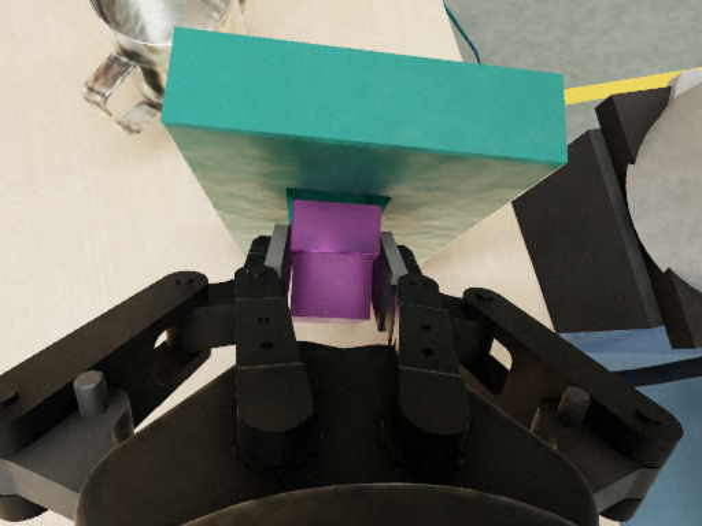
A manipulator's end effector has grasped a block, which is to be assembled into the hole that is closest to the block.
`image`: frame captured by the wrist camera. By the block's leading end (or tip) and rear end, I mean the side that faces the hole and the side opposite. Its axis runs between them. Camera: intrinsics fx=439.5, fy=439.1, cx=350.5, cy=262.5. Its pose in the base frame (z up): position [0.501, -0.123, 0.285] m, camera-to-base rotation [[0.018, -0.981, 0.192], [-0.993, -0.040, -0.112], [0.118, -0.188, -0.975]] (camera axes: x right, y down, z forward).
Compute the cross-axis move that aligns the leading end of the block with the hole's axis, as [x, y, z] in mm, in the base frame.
[0.0, -0.1, 2.8]
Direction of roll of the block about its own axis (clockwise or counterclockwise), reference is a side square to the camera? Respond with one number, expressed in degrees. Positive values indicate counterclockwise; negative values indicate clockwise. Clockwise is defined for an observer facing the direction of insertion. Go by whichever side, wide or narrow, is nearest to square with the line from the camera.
-3
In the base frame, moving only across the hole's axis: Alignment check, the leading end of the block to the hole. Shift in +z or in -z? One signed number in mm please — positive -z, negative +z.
-3
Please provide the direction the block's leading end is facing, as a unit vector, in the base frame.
[1.00, -0.02, 0.02]
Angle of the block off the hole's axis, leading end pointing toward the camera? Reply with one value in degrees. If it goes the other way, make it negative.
+1
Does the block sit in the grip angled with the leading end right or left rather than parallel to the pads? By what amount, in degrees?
0°
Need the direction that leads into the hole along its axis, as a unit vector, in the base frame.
[1.00, -0.03, 0.00]
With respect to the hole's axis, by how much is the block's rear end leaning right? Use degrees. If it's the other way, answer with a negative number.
+1
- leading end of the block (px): (331, 225)
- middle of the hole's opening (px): (332, 221)
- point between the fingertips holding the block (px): (332, 258)
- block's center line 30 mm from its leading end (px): (327, 297)
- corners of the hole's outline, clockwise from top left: (285, 187), (392, 196), (363, 243), (289, 238)
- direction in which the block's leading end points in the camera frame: [0.04, -0.98, 0.17]
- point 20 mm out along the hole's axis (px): (329, 269)
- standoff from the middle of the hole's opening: 1 mm
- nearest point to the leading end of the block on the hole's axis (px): (332, 223)
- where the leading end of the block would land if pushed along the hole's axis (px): (331, 222)
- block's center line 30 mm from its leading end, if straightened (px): (326, 297)
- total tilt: 1°
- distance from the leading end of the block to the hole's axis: 3 mm
